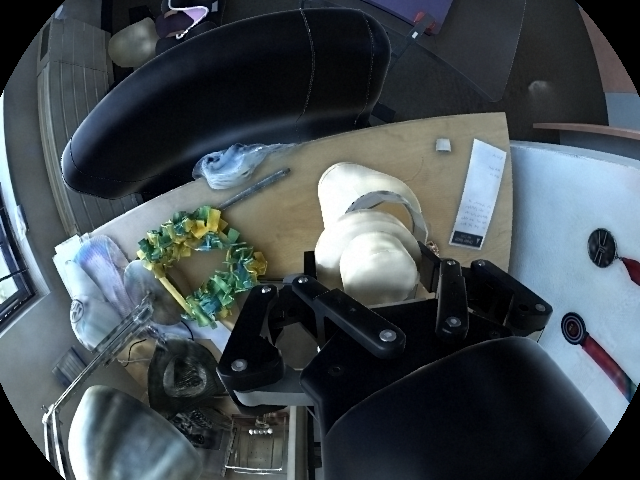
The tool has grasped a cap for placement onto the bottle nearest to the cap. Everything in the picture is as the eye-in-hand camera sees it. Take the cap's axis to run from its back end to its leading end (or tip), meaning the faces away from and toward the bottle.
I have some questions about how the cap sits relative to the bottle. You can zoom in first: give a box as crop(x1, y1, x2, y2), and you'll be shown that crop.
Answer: crop(260, 110, 490, 340)
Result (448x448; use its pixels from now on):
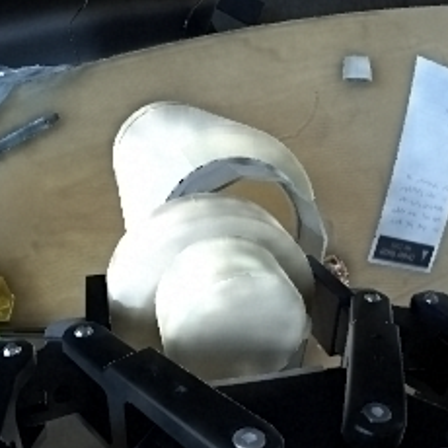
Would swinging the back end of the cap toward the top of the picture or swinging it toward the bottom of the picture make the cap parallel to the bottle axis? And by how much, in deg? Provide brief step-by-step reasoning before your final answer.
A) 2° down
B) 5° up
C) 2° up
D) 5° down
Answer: Leading end at (202, 282)
30 mm back along its center line: (221, 330)
If it were straight, that would be at (221, 323)
The difference has a component of 7.6 px toward the bottom of the picture
At about 2.79 px/mm, that's 7.6 / 2.79 = 2.7 mm
Its back end leans asin(2.7 / 30) = 5° that way, so its leading end points toward the top of the picture
Final answer: B
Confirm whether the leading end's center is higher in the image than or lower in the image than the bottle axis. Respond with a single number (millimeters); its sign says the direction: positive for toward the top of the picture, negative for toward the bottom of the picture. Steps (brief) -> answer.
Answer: Leading end at (202, 282), bottle at (252, 257)
Gap along the axis ≈ 5.6 mm
Pushed straight on, it lands at (199, 276)
Its miss has a component of 18.4 px toward the bottom of the picture
Scale that way ≈ 2.46 px/mm
Offset = 18.4 / 2.46 = 7.5 mm
Final answer: -7.5
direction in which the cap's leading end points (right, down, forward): [-0.04, -0.45, 0.89]
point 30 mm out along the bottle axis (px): (279, 291)
